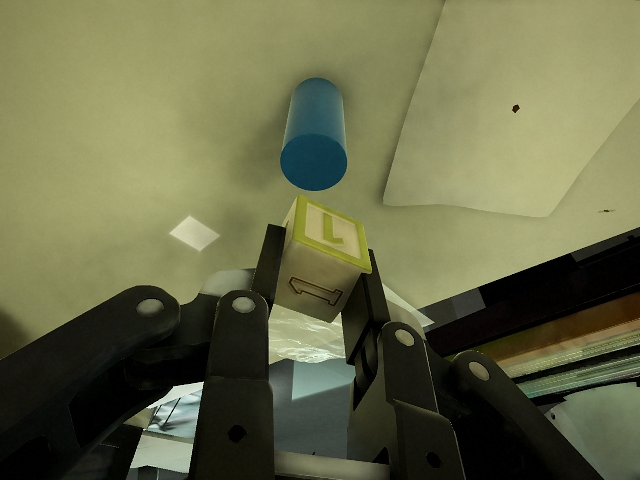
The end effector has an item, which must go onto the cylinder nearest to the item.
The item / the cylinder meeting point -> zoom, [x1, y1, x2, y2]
[180, 100, 430, 350]
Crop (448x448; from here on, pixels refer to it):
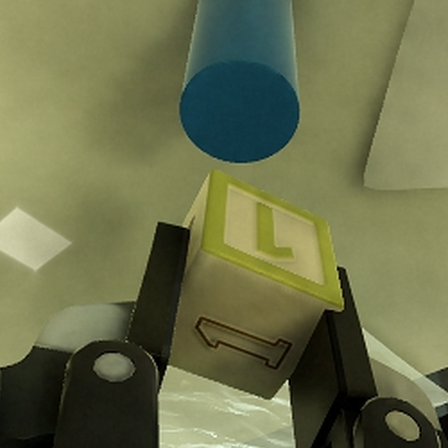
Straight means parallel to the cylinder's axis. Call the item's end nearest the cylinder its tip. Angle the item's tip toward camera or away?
toward
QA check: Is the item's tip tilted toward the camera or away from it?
The tip is tilted 10.4° away from the camera.
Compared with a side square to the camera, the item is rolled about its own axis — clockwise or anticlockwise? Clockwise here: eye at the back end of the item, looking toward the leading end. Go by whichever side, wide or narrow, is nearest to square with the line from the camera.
clockwise
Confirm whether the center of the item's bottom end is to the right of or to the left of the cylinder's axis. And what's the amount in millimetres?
1.9 mm right
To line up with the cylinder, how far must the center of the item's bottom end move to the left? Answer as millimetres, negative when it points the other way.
1.9
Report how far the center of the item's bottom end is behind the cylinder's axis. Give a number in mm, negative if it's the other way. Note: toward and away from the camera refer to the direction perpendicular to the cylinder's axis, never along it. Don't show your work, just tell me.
18.5
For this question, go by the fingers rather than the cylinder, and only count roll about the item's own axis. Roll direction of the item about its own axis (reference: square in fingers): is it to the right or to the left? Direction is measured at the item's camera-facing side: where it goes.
right
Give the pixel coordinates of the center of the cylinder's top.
(239, 116)
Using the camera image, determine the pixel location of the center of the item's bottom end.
(242, 243)
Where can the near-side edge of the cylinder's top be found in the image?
(241, 60)
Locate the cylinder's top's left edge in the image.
(178, 113)
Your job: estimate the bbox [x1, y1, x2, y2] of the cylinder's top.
[179, 61, 299, 163]
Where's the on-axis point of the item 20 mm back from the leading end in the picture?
(239, 300)
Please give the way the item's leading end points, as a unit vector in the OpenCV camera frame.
[0.01, -0.59, 0.80]
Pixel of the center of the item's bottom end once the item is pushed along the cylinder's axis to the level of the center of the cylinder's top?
(244, 177)
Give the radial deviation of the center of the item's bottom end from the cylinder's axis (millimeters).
18.6
